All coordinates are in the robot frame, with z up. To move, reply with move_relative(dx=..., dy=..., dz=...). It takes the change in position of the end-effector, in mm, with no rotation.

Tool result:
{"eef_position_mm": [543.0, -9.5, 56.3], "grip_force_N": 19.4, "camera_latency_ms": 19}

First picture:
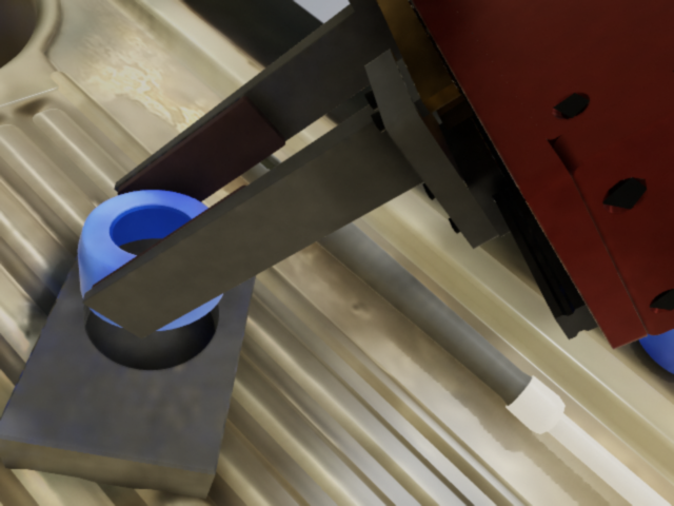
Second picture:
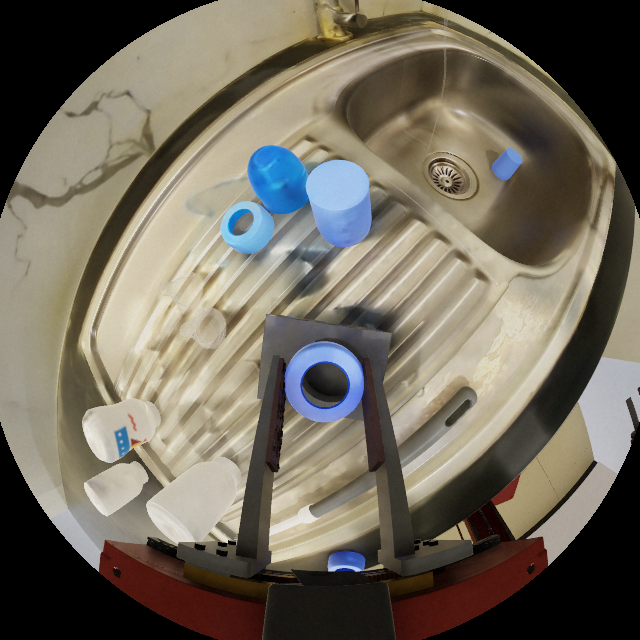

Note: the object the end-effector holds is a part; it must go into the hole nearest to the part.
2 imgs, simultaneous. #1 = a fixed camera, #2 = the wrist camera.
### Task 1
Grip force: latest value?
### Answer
19.4 N

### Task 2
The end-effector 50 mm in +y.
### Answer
move_relative(dx=0.0, dy=50.0, dz=0.0)
